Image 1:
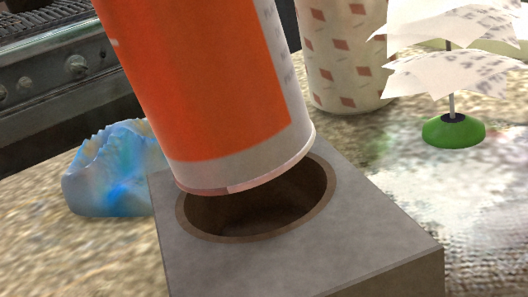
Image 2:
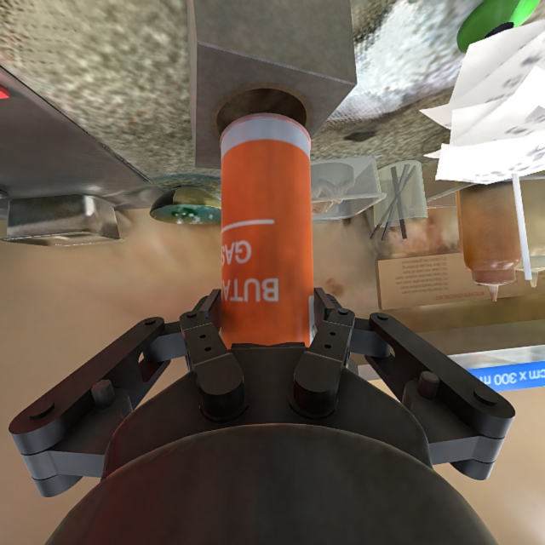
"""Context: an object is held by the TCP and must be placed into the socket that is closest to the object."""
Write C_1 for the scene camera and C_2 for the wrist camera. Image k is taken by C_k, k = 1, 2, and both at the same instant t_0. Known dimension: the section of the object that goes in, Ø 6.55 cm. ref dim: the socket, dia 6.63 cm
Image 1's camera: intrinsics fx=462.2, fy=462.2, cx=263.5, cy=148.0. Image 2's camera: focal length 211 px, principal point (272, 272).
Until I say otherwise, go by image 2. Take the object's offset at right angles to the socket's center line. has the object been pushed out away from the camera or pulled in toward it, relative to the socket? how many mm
pulled in toward the camera, 3 mm
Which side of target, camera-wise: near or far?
Near.
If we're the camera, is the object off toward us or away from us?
toward us
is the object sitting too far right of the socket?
yes
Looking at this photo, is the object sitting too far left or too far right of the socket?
It's sitting too far right.
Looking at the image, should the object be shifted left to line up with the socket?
Yes
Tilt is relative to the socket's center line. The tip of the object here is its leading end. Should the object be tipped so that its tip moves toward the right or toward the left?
Its tip should move toward the left.
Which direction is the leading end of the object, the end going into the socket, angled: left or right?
right
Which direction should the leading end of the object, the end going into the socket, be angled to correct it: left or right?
left
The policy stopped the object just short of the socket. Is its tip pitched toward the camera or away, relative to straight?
Its tip is pitched away from the camera.
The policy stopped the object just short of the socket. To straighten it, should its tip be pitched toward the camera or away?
Its tip should be pitched toward the camera.
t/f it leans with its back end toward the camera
true
